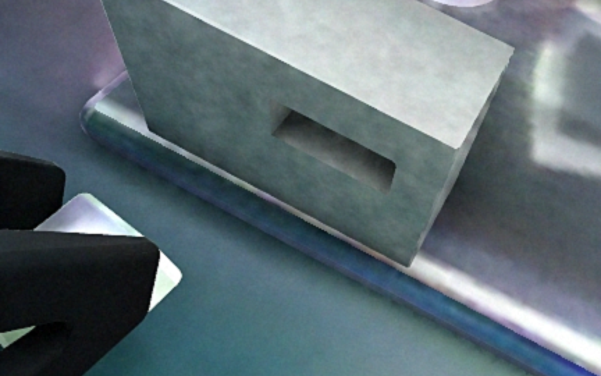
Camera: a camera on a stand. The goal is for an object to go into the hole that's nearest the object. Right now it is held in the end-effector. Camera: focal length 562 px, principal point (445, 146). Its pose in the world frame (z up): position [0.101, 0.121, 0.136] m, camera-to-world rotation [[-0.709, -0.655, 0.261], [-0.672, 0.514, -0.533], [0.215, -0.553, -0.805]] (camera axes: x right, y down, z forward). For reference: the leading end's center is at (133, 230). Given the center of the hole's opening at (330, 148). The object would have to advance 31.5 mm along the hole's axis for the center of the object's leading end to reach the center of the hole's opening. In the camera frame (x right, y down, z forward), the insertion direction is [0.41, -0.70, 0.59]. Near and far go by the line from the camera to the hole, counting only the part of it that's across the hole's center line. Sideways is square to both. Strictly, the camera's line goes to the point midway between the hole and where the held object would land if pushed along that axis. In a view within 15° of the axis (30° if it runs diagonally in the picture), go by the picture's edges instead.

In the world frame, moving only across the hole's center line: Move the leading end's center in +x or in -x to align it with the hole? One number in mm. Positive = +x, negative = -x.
-19.6

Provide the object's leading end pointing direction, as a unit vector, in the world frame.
[0.15, -0.98, 0.10]

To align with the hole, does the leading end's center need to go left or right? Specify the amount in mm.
Right, 18.0 mm

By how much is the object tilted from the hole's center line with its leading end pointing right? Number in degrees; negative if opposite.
8

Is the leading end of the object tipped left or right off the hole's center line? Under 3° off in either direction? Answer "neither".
Right

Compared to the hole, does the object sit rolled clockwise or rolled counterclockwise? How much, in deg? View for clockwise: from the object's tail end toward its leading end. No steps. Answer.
Counterclockwise, 21°

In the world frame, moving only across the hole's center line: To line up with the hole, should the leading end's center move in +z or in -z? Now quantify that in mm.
+z, 3.3 mm

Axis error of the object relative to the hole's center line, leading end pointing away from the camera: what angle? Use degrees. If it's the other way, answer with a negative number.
-9
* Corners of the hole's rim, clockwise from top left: (268, 97), (397, 163), (388, 196), (271, 135)
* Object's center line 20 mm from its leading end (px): (26, 322)
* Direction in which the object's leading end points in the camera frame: [0.58, -0.66, 0.49]
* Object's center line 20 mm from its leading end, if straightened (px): (39, 331)
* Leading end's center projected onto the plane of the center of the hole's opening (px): (243, 112)
